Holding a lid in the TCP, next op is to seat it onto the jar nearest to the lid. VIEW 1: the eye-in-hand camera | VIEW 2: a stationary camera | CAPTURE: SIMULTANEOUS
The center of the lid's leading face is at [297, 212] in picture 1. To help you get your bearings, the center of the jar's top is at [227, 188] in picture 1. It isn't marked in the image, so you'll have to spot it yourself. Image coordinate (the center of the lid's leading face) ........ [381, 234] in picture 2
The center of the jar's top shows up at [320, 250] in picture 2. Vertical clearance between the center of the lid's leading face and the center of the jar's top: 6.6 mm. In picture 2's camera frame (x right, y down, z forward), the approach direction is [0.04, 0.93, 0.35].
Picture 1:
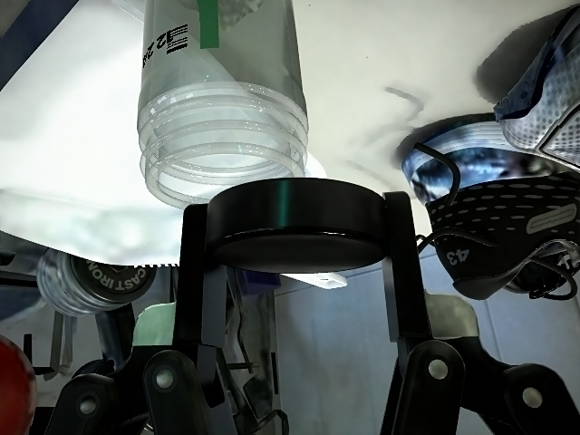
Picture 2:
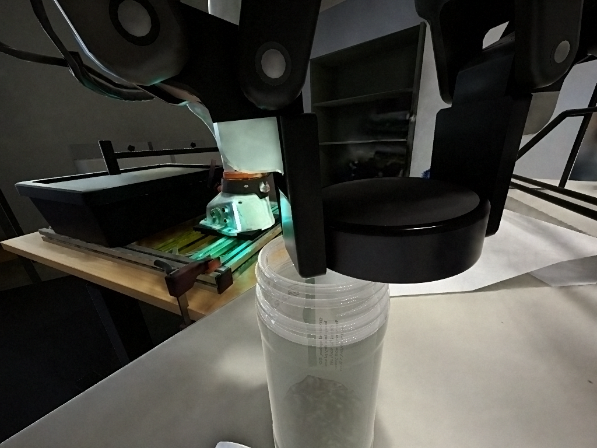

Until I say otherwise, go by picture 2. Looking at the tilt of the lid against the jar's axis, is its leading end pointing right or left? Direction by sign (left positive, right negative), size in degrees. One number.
-4
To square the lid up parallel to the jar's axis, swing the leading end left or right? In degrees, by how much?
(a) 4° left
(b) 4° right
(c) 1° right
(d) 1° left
a
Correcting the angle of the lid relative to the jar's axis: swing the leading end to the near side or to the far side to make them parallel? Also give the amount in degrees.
3° to the near side
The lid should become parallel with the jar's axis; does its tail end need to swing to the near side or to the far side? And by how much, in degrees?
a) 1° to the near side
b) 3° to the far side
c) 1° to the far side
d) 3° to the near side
b
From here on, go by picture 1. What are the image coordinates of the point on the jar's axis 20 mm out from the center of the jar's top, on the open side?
[229, 258]
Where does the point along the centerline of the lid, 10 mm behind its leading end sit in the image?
[297, 246]
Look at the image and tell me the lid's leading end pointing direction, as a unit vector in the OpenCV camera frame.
[0.00, -0.95, 0.32]
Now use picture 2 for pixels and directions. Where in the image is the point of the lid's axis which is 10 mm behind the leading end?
[382, 204]
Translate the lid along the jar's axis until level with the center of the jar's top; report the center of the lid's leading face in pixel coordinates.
[379, 252]
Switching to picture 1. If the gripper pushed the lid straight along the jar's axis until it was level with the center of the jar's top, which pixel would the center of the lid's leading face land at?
[295, 191]
